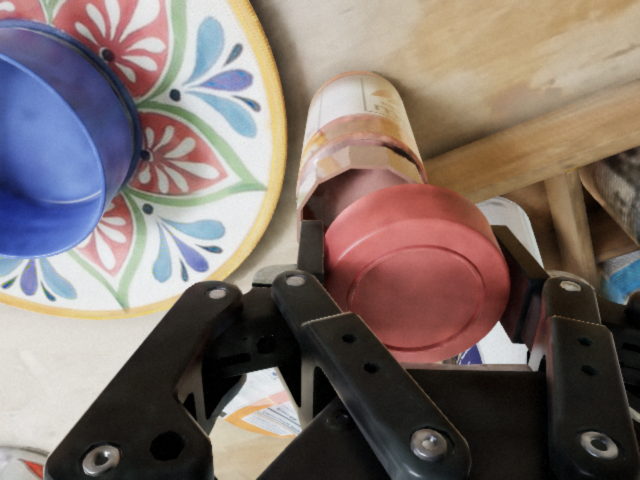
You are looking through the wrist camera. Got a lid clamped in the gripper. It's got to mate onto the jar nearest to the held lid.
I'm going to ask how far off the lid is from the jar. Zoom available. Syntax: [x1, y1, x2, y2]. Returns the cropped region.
[200, 40, 570, 410]
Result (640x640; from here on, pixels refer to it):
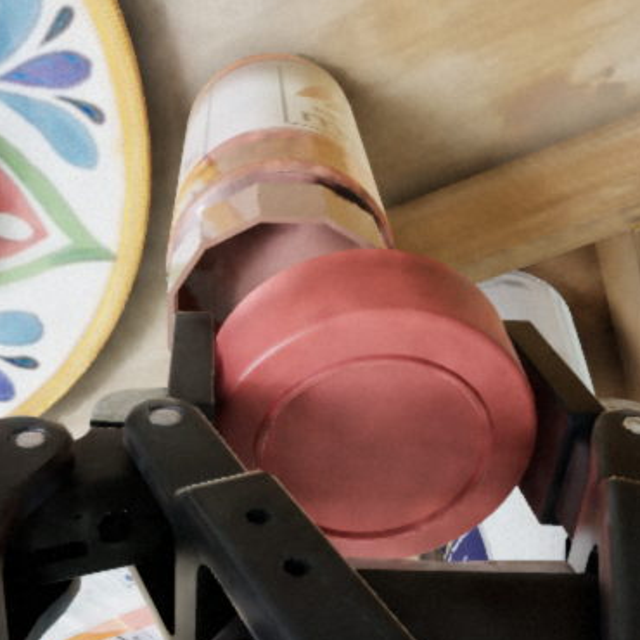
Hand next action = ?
Shift the lid 11.6 mm to the left and 2.9 mm toward the viewer. Then push it straight on.
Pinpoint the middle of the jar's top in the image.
[285, 325]
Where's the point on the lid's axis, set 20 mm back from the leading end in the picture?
[373, 454]
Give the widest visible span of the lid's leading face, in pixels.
308 px
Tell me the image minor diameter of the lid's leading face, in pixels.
245 px
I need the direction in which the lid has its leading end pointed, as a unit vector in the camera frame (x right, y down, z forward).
[0.00, -0.55, 0.84]
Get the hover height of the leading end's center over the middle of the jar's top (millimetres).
20.1 mm
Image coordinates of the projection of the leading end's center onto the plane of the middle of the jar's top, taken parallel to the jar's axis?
[343, 327]
